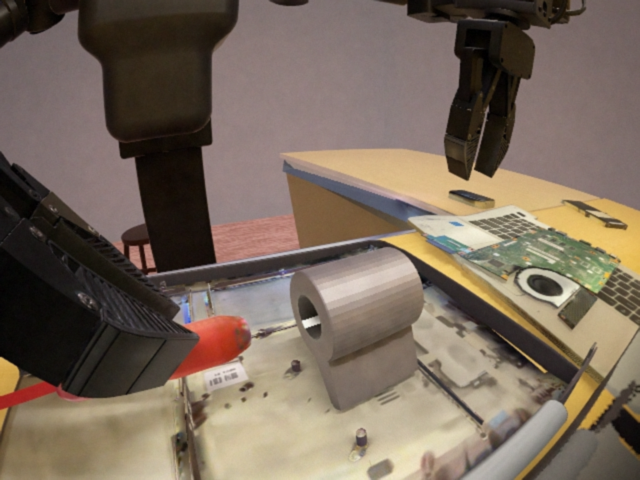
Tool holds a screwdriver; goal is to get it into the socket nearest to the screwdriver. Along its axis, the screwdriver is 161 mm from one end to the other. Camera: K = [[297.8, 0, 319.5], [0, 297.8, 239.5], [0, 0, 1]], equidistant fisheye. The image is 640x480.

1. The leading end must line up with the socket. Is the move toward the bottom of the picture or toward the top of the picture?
Down
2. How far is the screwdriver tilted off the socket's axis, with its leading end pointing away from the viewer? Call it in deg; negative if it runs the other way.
+11
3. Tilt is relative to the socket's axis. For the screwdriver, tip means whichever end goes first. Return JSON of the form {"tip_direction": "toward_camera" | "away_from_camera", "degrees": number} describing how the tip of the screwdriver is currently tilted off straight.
{"tip_direction": "away_from_camera", "degrees": 11}
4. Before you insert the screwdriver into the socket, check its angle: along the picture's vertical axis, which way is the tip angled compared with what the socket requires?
Up
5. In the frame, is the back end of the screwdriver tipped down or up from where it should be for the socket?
down
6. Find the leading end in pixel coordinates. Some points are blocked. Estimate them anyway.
[246, 329]
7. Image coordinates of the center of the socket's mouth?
[309, 317]
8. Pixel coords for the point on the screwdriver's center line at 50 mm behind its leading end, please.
[141, 363]
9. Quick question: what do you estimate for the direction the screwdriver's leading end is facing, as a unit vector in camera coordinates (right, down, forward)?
[0.78, -0.19, 0.60]
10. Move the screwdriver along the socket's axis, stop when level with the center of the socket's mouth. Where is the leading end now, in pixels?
[307, 310]
